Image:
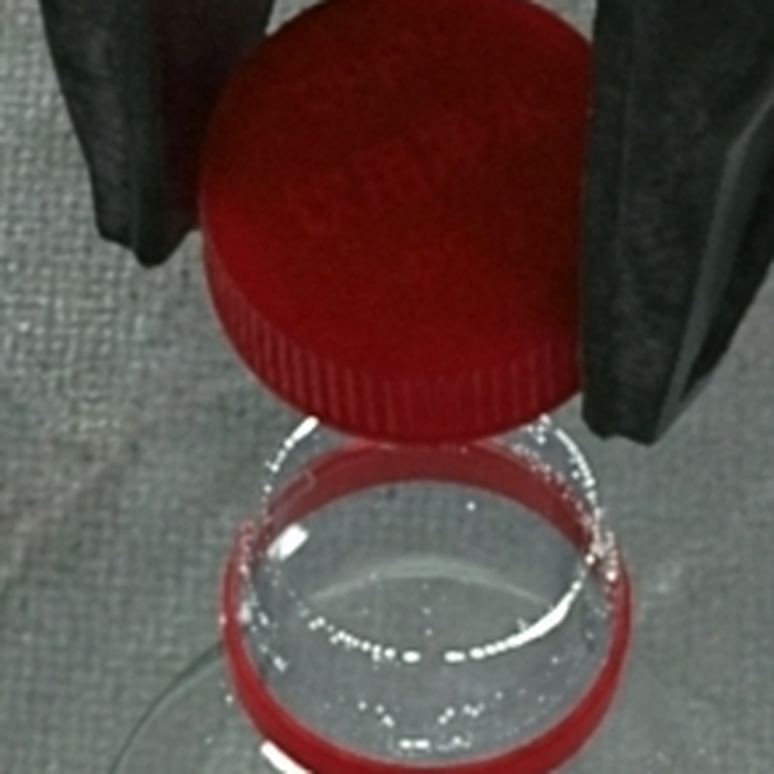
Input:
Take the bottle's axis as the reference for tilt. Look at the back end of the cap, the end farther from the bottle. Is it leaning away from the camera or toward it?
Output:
Toward it
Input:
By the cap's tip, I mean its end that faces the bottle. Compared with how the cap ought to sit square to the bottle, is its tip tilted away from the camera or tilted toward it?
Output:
Away from the camera
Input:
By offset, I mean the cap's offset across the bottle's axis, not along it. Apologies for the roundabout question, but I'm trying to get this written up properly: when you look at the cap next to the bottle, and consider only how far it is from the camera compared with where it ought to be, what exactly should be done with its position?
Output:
Move it farther from the camera
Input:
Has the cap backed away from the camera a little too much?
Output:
No
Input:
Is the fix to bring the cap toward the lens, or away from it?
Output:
Away from the lens, 1.4 mm.
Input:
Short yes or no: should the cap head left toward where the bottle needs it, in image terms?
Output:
No
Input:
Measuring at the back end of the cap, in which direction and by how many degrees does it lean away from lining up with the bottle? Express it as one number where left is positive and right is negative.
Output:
+4°
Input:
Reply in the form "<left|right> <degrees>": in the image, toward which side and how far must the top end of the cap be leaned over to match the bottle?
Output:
right 4
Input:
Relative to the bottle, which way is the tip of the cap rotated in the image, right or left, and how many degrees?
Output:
Right, 4 degrees
